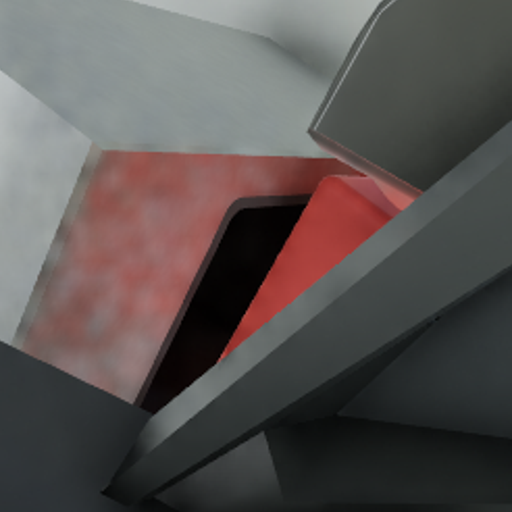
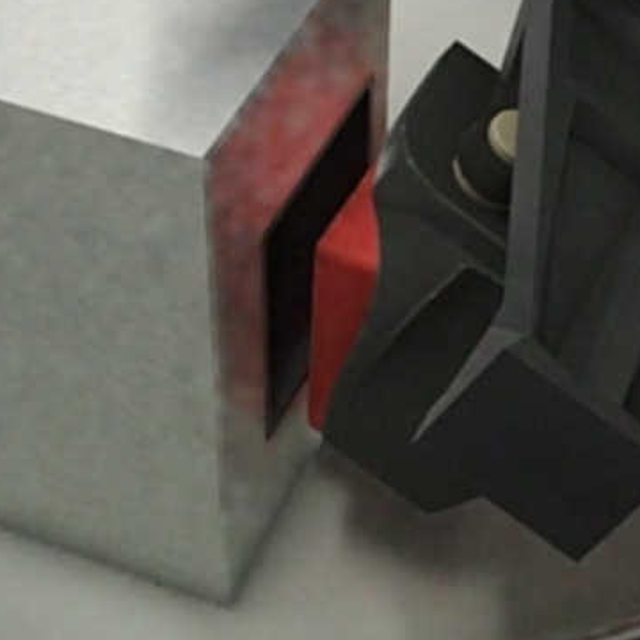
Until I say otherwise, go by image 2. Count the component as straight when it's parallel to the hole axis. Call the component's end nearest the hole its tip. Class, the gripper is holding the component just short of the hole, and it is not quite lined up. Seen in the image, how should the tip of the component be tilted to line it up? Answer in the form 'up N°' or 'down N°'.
down 1.8°
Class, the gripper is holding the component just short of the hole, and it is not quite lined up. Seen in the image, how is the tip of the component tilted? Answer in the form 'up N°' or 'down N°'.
up 1.8°
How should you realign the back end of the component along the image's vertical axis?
Tilt it up
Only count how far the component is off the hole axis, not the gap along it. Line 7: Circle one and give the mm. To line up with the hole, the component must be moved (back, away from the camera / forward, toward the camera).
Forward, toward the camera, 10.7 mm
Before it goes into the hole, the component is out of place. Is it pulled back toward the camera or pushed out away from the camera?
Pushed out
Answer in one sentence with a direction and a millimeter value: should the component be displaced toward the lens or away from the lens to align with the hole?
It should be displaced 10.7 mm toward the lens.
